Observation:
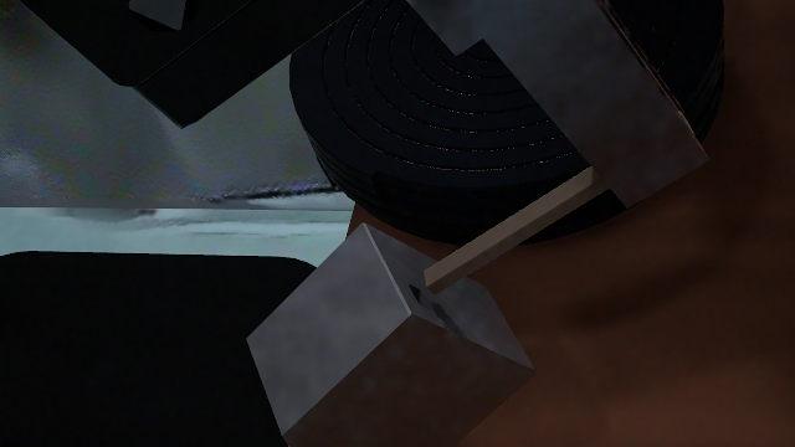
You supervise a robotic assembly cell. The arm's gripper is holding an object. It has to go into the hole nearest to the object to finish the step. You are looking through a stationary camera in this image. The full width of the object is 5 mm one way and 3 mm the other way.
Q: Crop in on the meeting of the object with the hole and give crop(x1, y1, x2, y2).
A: crop(370, 140, 560, 330)
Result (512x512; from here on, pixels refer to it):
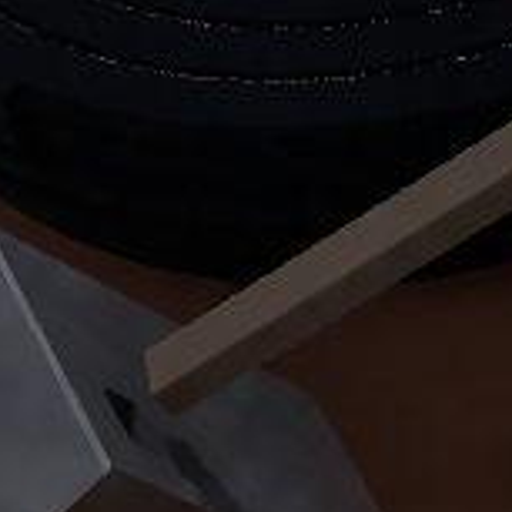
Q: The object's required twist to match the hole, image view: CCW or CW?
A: CCW
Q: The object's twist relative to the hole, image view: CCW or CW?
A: CW
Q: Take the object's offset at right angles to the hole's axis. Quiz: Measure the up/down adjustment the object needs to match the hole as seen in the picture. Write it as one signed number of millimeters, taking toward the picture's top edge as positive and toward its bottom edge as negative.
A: -0.6 mm
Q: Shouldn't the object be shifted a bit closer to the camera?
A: Yes
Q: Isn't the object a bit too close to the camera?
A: No
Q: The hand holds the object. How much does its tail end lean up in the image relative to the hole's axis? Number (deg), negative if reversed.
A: -10.9
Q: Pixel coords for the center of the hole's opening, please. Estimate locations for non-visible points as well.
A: [133, 422]
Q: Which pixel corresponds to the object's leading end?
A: [160, 384]
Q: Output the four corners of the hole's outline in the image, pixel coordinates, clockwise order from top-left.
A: [101, 386], [134, 402], [164, 458], [131, 443]
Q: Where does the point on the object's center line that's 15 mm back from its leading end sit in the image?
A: [332, 277]
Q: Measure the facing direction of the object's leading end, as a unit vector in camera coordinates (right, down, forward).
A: [-0.79, 0.51, 0.34]
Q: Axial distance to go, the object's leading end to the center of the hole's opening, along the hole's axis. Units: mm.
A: 2.2 mm
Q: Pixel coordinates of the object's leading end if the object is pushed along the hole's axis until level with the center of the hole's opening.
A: [138, 404]
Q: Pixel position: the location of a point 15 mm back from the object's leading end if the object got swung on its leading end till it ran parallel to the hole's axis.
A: [308, 244]
